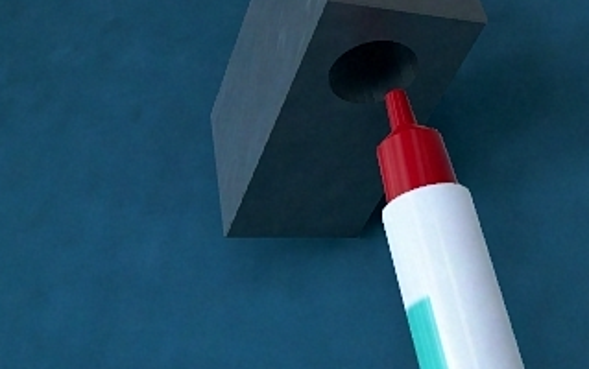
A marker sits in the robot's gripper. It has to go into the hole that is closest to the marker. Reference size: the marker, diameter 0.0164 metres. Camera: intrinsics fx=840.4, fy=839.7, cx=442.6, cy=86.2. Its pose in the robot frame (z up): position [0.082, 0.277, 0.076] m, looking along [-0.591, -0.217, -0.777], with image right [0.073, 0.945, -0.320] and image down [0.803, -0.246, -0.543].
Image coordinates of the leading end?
(395, 94)
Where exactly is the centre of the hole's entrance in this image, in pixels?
(373, 73)
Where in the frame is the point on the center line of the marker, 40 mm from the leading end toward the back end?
(450, 292)
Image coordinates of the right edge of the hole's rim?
(418, 60)
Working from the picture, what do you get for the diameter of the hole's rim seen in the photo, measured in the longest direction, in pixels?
92 px
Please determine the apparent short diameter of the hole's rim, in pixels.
60 px
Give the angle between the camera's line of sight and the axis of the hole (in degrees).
49 degrees
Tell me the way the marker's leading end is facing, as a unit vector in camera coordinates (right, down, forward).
[-0.26, -0.85, 0.46]
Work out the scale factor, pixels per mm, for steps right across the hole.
5.1
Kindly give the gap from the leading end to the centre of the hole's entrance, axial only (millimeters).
6.5 mm
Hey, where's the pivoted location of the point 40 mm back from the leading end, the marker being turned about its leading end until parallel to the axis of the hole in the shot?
(449, 275)
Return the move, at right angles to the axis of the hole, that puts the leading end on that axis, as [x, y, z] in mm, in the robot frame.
[0.5, -2.7, 0.7]
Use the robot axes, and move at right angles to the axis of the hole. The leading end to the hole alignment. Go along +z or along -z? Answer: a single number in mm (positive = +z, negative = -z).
0.7
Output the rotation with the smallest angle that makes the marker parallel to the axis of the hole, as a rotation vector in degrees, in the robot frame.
[2, -10, 3]
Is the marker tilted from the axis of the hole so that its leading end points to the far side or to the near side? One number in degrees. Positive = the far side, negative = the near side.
-11
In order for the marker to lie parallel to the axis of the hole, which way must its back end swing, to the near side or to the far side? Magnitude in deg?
near side, 11 degrees
